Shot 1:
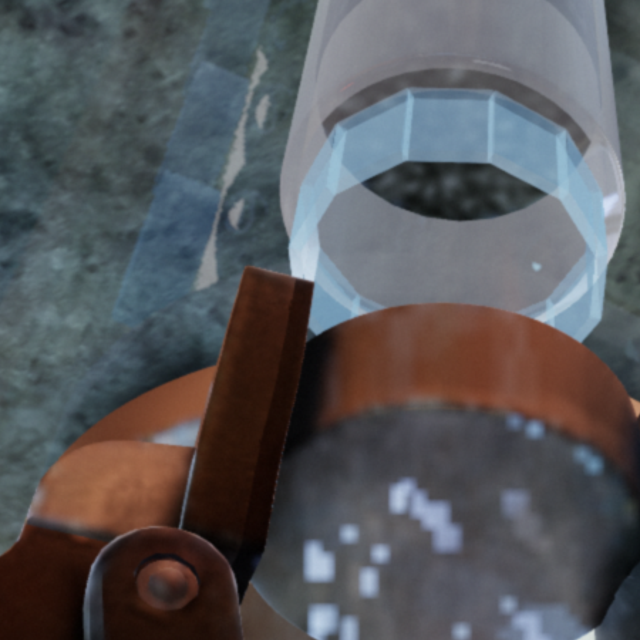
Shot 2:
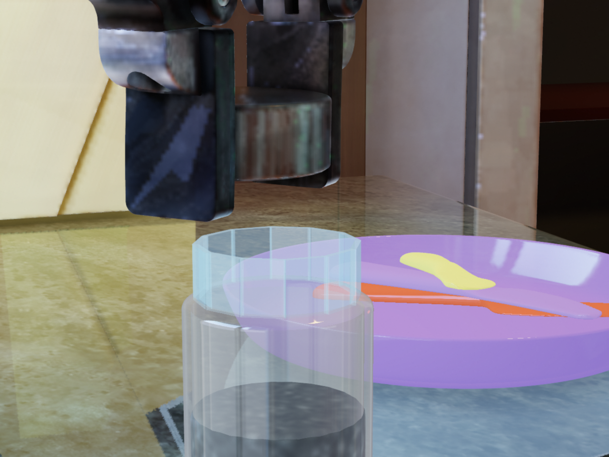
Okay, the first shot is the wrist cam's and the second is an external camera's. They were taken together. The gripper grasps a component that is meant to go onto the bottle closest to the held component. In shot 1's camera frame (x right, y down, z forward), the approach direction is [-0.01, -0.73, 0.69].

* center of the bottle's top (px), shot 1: (449, 284)
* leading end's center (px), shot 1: (448, 448)
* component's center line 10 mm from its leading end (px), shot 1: (446, 515)
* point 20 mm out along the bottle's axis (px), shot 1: (443, 406)
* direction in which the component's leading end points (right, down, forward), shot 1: [-0.02, -0.72, 0.70]
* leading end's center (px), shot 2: (232, 165)
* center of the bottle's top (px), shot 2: (277, 242)
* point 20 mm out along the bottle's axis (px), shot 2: (276, 151)
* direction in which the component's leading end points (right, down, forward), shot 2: [-0.01, 0.98, 0.20]
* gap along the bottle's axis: 17 mm
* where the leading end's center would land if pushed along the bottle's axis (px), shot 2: (233, 241)
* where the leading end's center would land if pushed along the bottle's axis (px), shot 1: (453, 347)

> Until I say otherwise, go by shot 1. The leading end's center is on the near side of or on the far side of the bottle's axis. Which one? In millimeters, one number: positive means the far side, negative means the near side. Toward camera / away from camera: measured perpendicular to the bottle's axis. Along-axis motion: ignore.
10

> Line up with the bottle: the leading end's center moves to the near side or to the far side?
near side

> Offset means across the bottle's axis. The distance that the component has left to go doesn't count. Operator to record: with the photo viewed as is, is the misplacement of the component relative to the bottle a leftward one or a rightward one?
Rightward

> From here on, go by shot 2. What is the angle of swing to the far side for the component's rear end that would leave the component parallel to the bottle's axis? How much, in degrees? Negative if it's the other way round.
0
